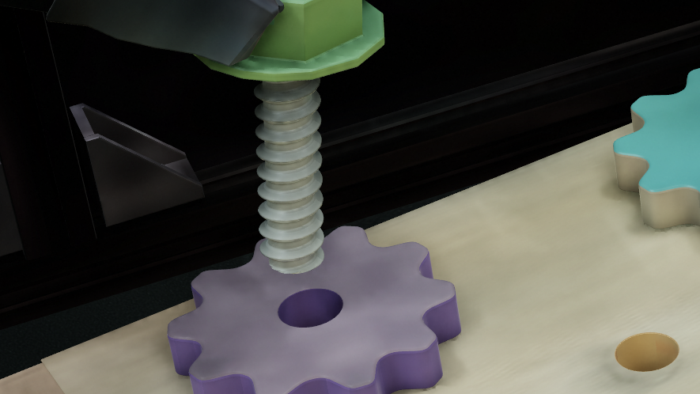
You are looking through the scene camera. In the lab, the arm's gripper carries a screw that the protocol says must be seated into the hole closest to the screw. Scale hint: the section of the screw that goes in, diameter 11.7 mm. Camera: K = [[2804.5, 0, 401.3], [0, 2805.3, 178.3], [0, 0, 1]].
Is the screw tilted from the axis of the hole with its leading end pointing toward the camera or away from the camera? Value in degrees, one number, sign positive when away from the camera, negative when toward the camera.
-2
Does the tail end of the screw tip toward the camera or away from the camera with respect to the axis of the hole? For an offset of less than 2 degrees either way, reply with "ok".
away
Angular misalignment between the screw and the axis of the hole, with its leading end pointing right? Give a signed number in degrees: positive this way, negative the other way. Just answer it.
-8
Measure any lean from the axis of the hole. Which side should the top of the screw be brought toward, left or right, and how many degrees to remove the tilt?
Left, 8°
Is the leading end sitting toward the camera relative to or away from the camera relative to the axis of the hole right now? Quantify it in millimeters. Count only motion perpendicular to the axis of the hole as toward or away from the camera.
1 mm away
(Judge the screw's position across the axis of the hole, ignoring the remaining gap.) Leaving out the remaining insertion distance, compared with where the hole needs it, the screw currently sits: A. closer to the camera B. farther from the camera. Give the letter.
B
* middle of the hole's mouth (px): [310, 307]
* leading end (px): [295, 260]
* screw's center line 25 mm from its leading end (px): [291, 139]
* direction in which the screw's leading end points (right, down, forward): [0.01, 0.87, 0.49]
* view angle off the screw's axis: 59 degrees
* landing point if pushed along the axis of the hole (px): [304, 304]
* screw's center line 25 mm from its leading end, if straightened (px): [272, 144]
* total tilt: 8 degrees
